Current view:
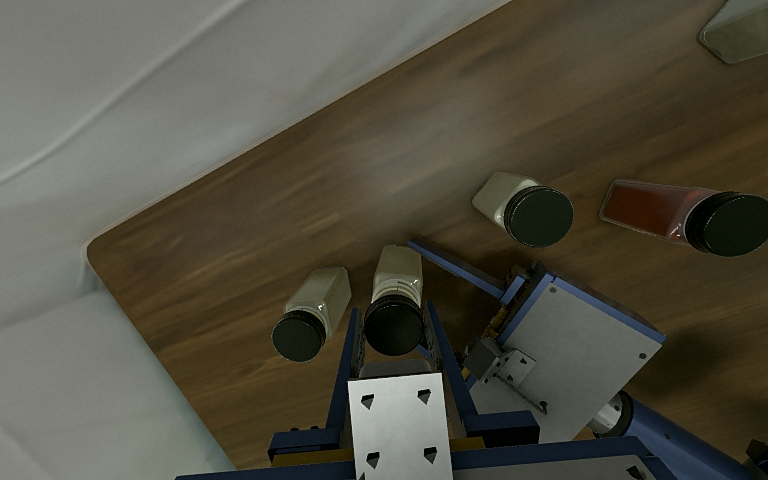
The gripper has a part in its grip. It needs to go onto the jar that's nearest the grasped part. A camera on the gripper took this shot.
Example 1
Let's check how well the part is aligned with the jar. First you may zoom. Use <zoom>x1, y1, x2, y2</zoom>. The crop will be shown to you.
<zoom>340, 260, 440, 360</zoom>
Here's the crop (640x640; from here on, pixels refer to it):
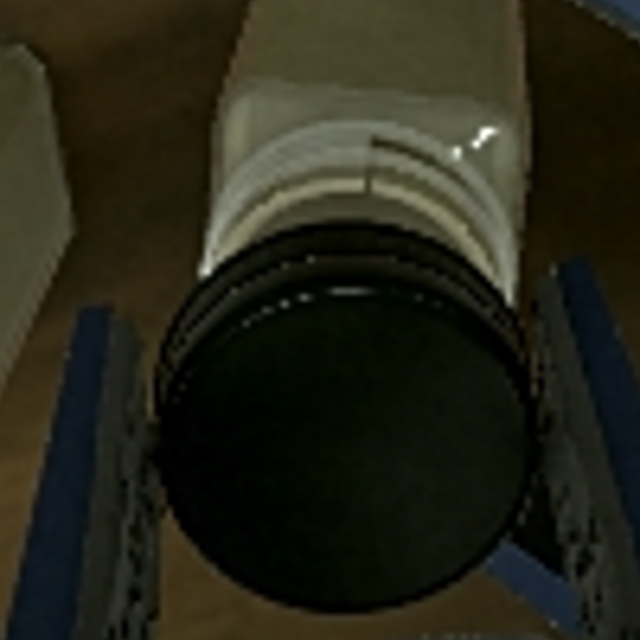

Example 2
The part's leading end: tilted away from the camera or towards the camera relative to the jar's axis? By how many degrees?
1° away

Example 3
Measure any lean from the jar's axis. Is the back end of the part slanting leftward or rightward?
It slants rightward.

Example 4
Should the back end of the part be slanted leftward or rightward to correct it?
It should be slanted leftward.

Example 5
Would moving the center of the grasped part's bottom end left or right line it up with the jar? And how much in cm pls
0.0 cm

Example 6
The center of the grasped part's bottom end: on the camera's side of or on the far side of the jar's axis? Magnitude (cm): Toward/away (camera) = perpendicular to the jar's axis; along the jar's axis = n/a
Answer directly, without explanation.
0.1 cm to the camera's side
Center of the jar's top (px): (353, 314)
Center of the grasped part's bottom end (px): (343, 389)
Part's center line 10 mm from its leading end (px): (348, 440)
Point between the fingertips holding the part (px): (344, 392)
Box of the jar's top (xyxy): [205, 176, 504, 446]
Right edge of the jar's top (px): (505, 334)
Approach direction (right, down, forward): [0.10, -0.28, 0.96]
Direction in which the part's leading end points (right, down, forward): [-0.02, -0.27, 0.96]
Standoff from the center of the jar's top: 1.7 cm
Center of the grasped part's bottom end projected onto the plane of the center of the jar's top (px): (352, 309)
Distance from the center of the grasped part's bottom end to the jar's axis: 0.1 cm
